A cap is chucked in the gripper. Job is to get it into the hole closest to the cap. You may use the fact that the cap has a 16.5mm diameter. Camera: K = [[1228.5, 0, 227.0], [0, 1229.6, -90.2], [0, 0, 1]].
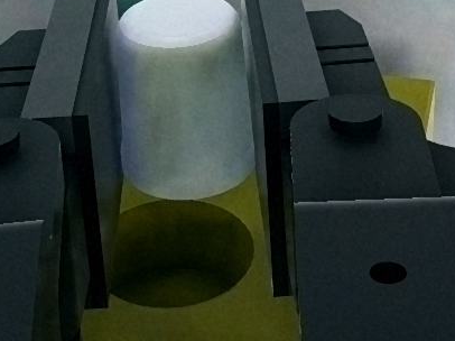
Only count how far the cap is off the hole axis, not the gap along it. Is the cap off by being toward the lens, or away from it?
Toward the lens, 3.2 mm.

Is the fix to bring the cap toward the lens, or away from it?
Away from the lens, 3.2 mm.

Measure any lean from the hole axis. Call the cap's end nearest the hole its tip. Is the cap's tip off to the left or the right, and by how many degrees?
The right, 2°

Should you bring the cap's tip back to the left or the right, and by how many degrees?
The left, 2°

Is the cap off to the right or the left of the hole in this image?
The right

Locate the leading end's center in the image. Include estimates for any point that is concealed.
[189, 159]

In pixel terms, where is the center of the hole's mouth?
[171, 250]

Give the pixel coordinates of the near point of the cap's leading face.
[192, 200]

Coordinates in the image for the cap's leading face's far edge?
[187, 122]

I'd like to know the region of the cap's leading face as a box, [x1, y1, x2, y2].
[122, 122, 256, 201]

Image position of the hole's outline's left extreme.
[88, 255]

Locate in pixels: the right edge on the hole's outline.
[254, 244]

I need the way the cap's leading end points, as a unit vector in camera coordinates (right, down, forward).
[0.06, 0.92, 0.39]

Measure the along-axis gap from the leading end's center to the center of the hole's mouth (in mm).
16.1 mm

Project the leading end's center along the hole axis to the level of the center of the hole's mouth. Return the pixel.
[194, 264]

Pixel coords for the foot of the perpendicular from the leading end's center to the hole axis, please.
[165, 146]

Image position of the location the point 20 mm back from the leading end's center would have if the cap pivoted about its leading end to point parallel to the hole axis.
[182, 15]

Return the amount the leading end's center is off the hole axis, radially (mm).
4.3 mm
